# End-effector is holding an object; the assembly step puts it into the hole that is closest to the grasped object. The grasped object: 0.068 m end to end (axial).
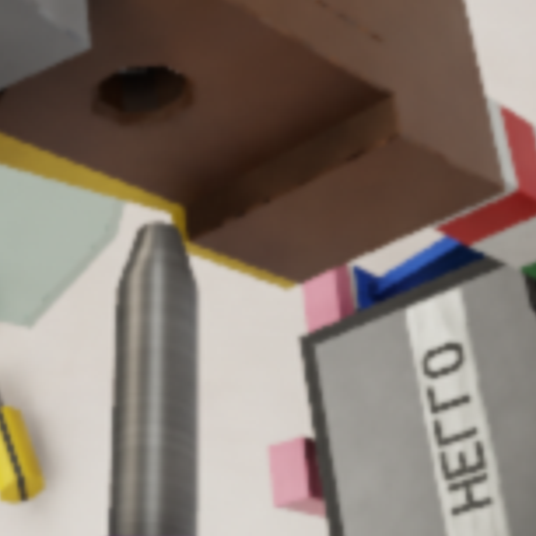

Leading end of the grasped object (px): (158, 230)
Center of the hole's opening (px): (142, 95)
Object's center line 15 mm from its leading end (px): (155, 388)
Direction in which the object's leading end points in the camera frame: [0.02, -0.90, 0.44]
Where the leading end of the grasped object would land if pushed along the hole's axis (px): (146, 119)
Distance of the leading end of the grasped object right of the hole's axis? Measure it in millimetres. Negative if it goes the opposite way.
0
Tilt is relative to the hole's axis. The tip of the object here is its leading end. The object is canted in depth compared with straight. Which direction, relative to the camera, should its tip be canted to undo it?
Toward the camera
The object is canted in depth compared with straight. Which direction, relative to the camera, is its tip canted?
Away from the camera
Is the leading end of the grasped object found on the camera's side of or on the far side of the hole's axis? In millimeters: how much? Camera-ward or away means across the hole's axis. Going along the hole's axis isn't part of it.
4 mm to the far side
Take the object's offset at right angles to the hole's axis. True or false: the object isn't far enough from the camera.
False
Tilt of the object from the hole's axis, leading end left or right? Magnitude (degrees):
6° right
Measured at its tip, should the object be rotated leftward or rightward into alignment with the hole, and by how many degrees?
Leftward, 6°
